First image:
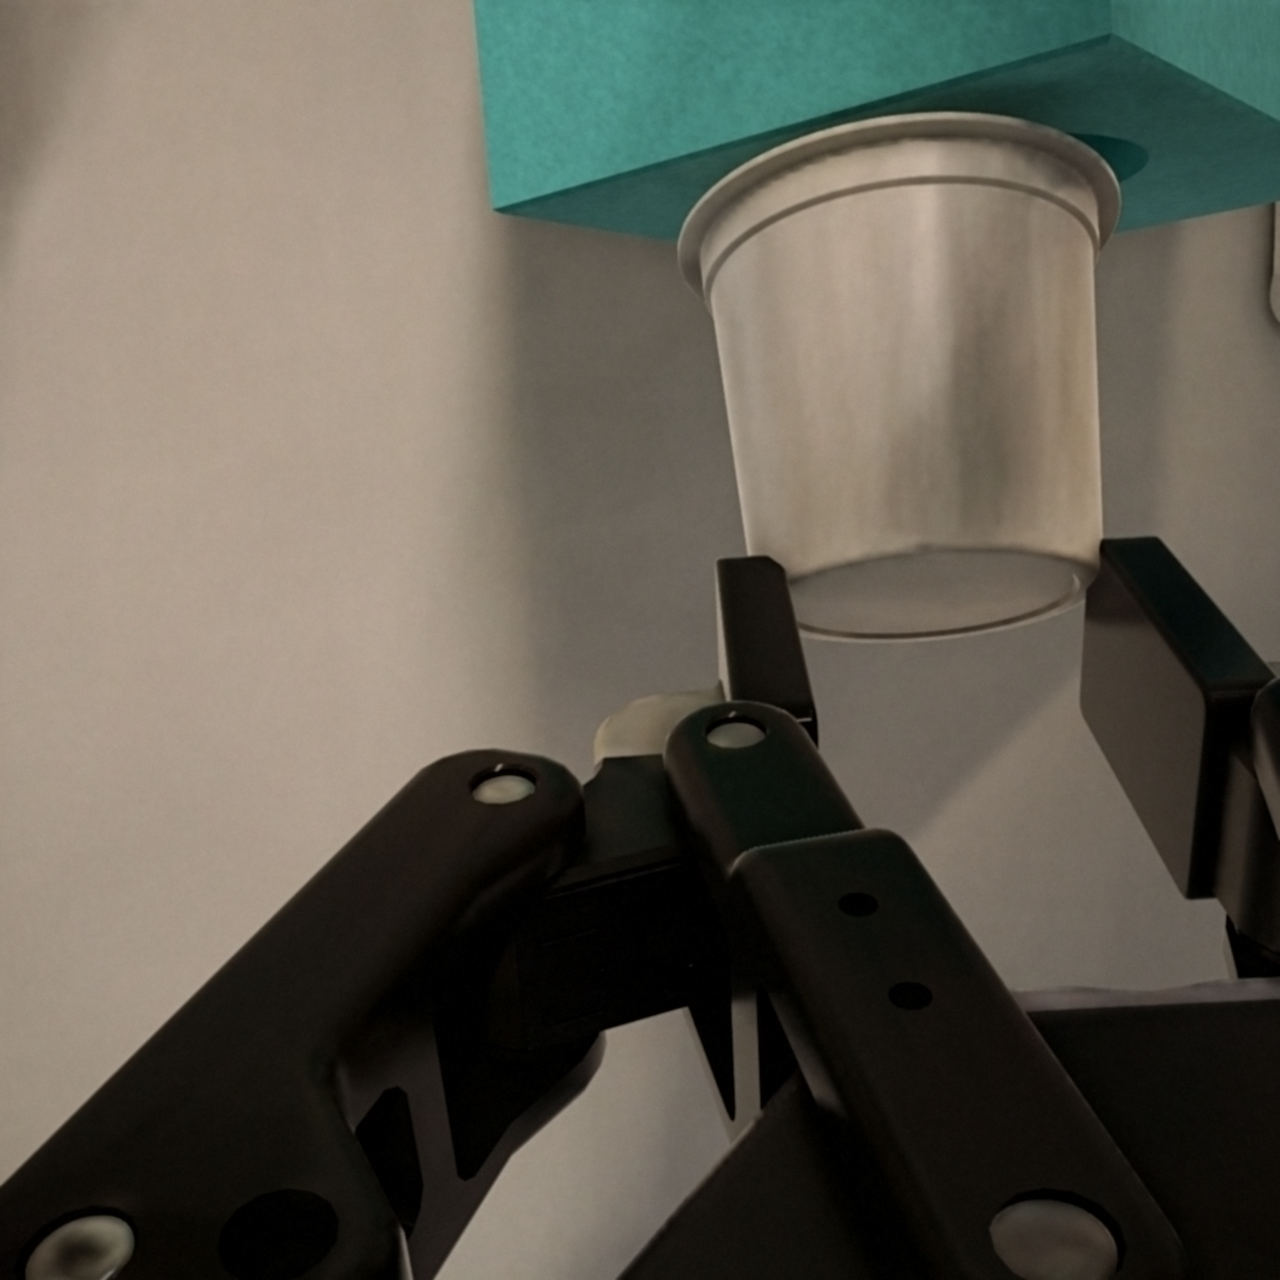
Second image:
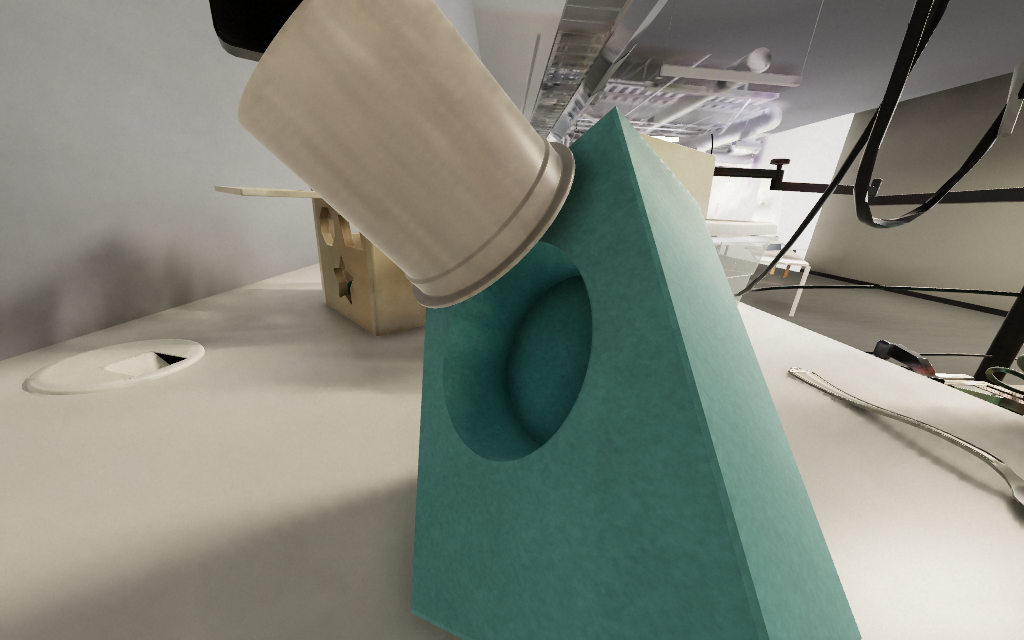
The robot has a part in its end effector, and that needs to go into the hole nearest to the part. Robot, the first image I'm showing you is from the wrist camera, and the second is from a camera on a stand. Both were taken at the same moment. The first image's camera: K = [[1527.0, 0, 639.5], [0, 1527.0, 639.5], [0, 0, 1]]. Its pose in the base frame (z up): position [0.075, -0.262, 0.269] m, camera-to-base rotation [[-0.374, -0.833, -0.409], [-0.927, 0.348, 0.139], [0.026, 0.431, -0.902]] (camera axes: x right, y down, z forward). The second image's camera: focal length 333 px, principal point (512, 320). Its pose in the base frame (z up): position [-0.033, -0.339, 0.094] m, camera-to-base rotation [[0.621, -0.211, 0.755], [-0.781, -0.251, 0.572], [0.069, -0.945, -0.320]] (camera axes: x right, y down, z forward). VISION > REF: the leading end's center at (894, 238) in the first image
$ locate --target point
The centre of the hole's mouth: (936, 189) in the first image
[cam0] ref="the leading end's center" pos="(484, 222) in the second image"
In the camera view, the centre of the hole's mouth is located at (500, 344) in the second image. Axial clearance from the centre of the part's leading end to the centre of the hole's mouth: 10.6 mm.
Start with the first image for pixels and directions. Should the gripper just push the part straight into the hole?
No. Swing the part's rear end 18° away from the viewer, pivoting on its leading end. Move the part 5.5 mm to the right and 27.7 mm away from the viewer. Then guide it straight in.
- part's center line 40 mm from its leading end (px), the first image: (923, 566)
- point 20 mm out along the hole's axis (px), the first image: (946, 341)
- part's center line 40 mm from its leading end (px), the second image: (333, 61)
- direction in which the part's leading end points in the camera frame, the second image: [0.61, 0.52, 0.60]
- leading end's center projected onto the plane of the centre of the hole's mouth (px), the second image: (516, 239)
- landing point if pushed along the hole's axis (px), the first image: (887, 145)
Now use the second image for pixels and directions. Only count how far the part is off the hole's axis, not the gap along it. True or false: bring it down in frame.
True
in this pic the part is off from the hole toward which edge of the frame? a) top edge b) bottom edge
a
